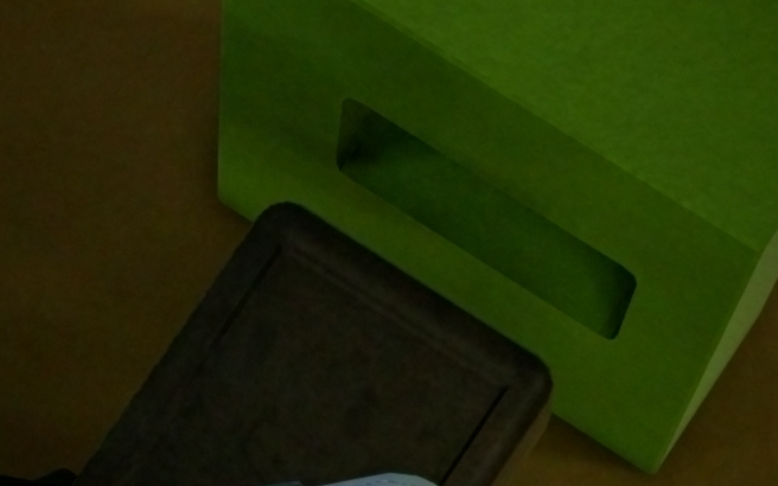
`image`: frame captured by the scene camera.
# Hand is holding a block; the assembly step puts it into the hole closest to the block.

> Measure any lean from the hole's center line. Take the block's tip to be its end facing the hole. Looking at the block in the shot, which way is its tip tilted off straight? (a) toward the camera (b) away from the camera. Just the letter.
a
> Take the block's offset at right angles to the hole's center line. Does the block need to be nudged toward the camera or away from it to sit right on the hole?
Away from it
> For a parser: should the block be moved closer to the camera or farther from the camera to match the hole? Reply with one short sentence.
It should be moved farther from the camera.
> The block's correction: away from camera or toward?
Away from the camera.
